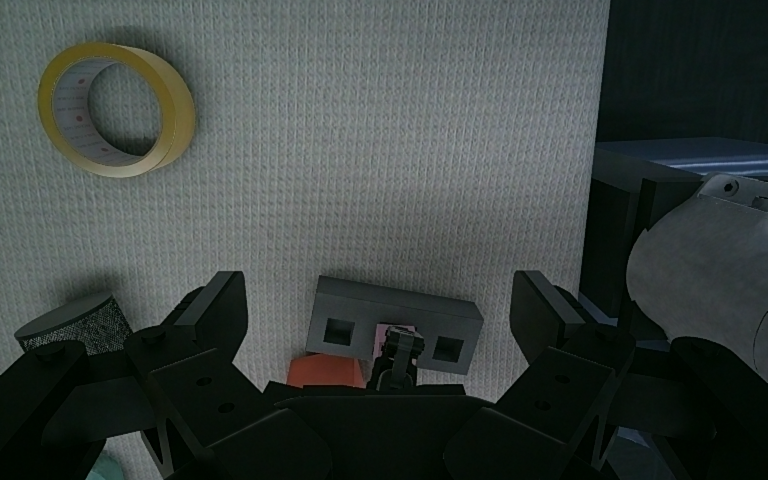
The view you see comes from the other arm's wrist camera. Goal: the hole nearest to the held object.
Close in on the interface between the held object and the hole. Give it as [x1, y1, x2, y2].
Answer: [330, 280, 430, 380]
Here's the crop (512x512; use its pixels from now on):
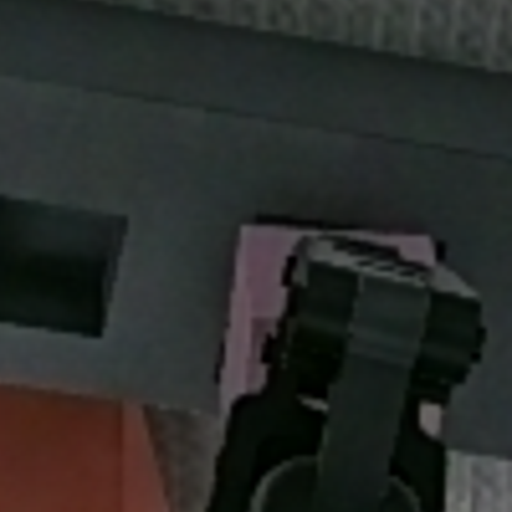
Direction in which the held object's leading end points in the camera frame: [-0.05, -0.32, 0.95]
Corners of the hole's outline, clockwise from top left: (253, 210), (448, 242), (403, 410), (213, 381)
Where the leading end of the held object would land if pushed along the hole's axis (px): (320, 290)
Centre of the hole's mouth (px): (329, 312)
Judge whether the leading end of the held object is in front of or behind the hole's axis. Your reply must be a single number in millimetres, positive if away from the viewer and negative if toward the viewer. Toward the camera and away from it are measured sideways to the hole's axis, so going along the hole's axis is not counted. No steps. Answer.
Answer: -5.0
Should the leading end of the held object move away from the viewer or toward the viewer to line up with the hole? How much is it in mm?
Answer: Away, 5.0 mm
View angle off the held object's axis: 31 deg
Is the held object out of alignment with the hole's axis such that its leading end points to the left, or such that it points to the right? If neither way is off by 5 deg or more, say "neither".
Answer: neither
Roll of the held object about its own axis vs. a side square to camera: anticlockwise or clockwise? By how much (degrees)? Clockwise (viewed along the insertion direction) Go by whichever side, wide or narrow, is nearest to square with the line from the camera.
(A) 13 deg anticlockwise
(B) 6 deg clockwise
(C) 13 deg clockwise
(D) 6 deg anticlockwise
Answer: C
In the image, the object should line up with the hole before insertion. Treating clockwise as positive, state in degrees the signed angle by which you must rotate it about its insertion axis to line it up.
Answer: +6°
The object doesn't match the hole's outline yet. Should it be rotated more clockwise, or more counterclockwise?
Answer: It should be rotated more clockwise.
